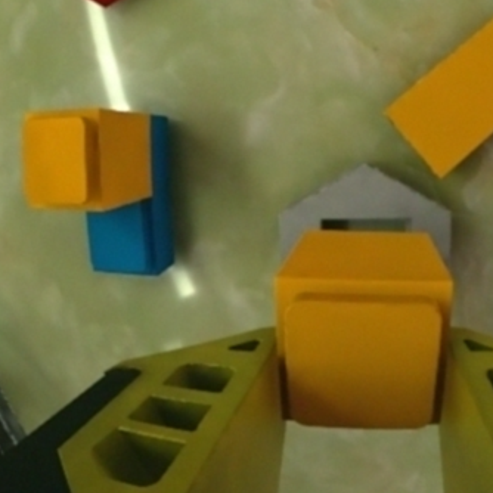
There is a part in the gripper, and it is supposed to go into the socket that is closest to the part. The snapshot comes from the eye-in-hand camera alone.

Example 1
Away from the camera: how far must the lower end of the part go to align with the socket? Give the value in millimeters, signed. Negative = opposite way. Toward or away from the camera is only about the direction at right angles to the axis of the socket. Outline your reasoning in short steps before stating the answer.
Leading end at [365, 289], socket at [366, 262]
Gap along the axis ≈ 43.8 mm
Pushed straight in, it lands at [359, 249]
Its miss has a component of 14.4 px nearer to the camera
Scale that way ≈ 2.66 px/mm
Offset = 14.4 / 2.66 = 5.4 mm
Final answer: 5.4
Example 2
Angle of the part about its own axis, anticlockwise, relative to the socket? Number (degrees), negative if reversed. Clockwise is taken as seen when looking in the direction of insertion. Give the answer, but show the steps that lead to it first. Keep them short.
Across its leading end, its midline runs from [305, 286] to [424, 290]
Matched to the socket, that would run from [305, 288] to [424, 288]
So it's rolled about 2° clockwise
Final answer: -2
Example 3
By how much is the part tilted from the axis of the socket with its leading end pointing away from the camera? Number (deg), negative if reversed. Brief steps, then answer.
If it were straight, the part would be seen about 19° from end-on
It's seen about 20° from end-on
Its rear end leans 20 - 19 = 1° further from the camera, so its leading end points nearer to the camera
Final answer: -1
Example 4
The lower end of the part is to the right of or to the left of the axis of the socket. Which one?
Left
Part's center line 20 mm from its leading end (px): [363, 319]
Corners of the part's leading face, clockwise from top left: [305, 229], [427, 232], [421, 342], [306, 339]
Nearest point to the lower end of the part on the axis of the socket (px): [374, 306]
